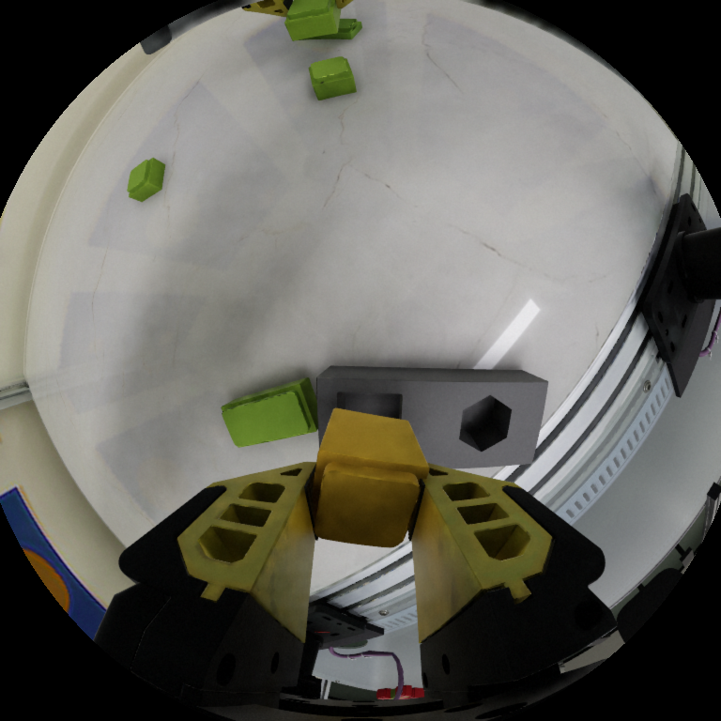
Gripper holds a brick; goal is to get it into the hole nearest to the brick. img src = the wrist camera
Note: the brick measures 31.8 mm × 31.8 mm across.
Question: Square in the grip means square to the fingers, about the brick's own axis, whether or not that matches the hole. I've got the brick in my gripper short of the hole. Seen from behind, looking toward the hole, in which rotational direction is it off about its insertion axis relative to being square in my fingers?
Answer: Clockwise

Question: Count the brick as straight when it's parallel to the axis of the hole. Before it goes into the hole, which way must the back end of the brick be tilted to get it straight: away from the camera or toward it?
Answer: The back end must be tilted 2° away from the camera.

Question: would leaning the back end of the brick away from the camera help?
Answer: yes

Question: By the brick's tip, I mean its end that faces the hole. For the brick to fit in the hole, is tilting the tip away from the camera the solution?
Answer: No

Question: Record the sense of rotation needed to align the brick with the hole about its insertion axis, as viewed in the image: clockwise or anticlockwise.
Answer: anticlockwise

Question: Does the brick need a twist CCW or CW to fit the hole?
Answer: It needs a 10° twist CCW.

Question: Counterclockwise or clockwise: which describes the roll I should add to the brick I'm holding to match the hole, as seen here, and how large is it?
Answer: Counterclockwise, 10°.

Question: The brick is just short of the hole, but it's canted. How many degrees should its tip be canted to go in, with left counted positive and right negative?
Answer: -5°

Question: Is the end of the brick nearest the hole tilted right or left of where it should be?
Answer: left
